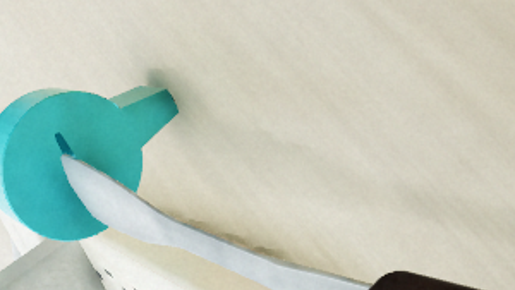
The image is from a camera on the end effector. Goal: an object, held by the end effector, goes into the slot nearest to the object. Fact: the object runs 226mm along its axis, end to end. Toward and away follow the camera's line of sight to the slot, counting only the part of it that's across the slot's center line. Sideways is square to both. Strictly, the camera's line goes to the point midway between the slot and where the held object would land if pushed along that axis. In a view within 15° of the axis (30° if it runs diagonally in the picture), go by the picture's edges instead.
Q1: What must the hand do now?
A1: Swing the object's rear end 4° nearer to the camera, pivoting on its leading end. Move the object 4.6 mm toward the top of the picture. Then guide it straight in.
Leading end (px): (72, 182)
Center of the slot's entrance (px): (75, 166)
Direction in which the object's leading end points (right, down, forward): [-0.51, -0.03, 0.86]
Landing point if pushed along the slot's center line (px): (68, 180)
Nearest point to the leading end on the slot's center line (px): (78, 167)
